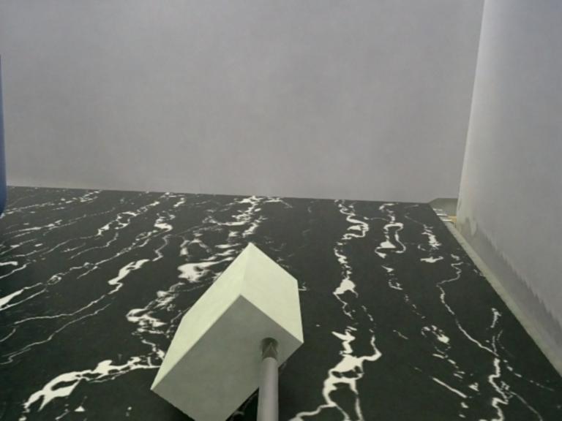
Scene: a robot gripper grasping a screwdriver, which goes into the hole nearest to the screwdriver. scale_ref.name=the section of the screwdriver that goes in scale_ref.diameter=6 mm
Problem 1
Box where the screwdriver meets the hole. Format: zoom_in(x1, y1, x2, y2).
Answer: zoom_in(220, 290, 320, 390)
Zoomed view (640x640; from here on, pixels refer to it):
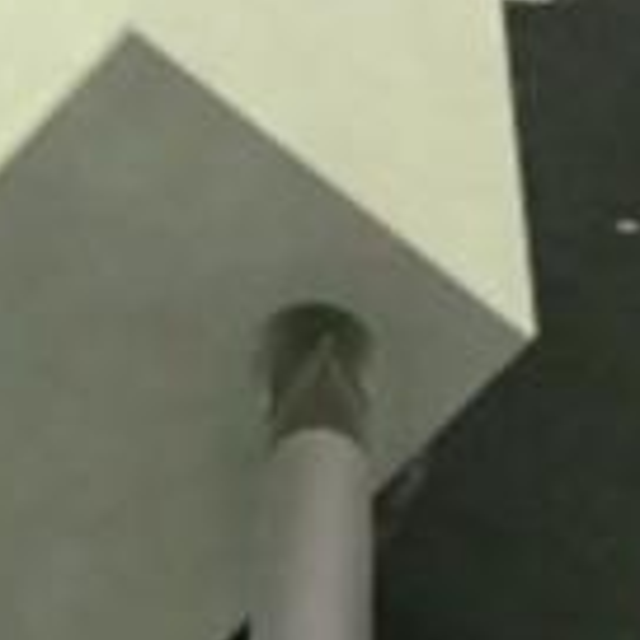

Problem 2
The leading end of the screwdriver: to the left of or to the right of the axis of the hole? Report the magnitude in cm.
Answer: right, 0.05 cm

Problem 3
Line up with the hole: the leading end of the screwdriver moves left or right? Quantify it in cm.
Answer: left, 0.05 cm

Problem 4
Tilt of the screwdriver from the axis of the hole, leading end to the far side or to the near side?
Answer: far side

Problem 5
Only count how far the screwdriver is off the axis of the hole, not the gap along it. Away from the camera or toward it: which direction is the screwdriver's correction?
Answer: Away from the camera.

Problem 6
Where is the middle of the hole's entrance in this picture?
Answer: (312, 362)

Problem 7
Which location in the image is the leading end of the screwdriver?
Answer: (321, 346)

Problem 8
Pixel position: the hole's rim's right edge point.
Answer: (380, 364)

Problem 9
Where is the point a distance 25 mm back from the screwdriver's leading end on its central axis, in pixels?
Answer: (313, 567)

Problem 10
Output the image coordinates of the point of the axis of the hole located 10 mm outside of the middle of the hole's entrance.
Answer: (308, 460)

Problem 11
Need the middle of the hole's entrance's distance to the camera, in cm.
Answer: 17.1 cm

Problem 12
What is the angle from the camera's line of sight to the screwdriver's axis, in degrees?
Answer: 26°

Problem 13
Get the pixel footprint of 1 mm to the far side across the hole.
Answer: 14.1

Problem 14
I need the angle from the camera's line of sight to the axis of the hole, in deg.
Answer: 33°

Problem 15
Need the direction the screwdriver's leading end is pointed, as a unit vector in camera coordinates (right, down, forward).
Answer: [-0.01, -0.13, 0.99]

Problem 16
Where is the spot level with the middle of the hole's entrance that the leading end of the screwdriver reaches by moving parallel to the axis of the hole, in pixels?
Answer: (322, 329)

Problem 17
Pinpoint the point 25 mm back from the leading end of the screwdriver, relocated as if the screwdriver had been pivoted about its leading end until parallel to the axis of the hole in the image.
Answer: (311, 619)
